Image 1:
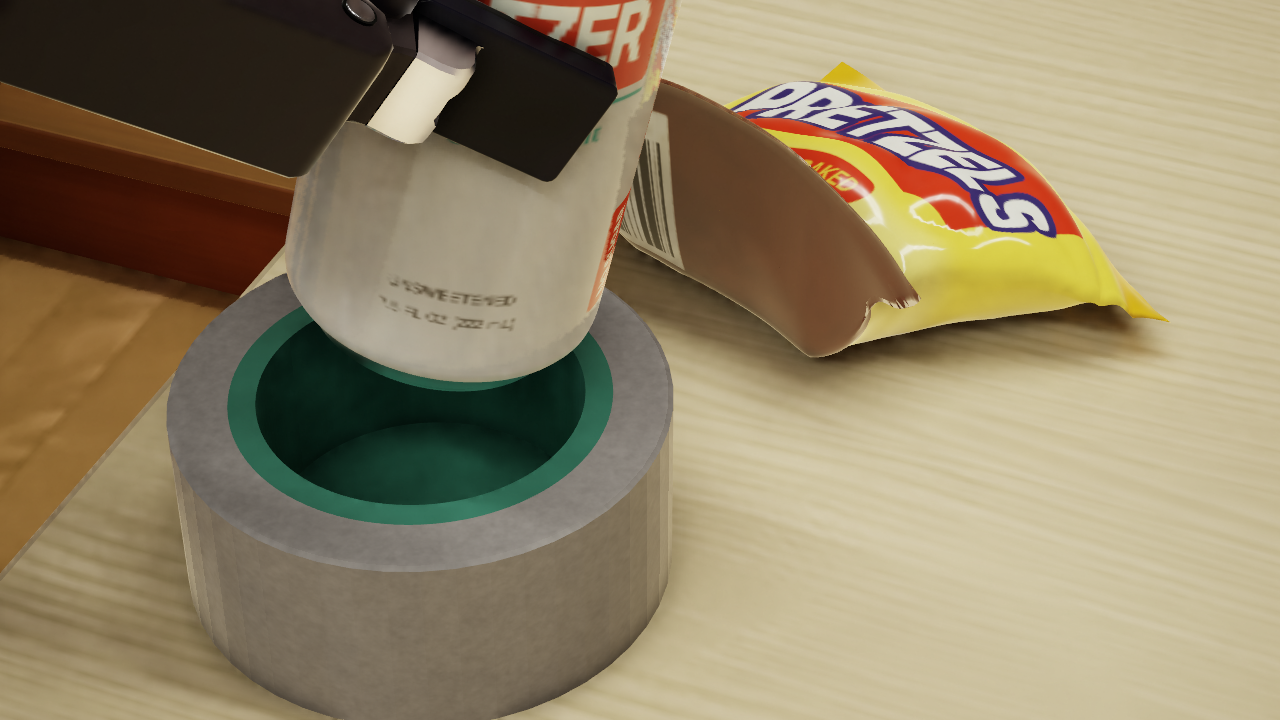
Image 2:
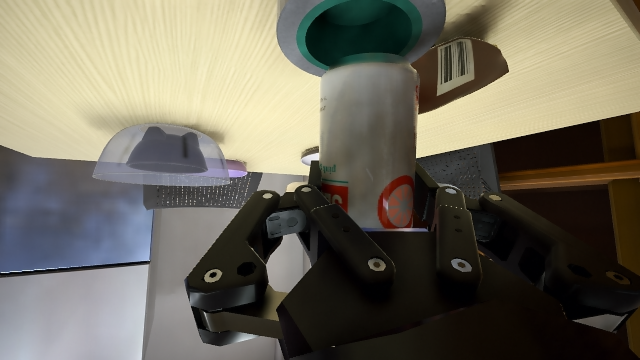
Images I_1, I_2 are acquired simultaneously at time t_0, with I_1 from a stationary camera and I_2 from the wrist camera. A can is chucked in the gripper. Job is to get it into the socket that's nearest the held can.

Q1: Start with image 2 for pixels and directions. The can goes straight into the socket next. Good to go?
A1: No. Tilt the can's rear end 3 degrees right and 12 degrees towards the camera, pivoting on its leading end. Shift the can 6.1 mm left and 4.8 mm towards the camera. Then push it straight in.
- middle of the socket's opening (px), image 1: [420, 393]
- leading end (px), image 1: [434, 310]
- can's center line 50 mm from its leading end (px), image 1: [484, 87]
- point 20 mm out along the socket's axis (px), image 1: [415, 308]
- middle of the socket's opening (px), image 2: [357, 41]
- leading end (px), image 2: [368, 67]
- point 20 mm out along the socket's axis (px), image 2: [357, 73]
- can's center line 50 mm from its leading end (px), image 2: [365, 151]
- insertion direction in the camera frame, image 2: [0.00, -0.99, 0.11]
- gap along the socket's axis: 13.7 mm
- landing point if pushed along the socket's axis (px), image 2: [367, 45]
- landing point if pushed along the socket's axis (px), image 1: [438, 367]
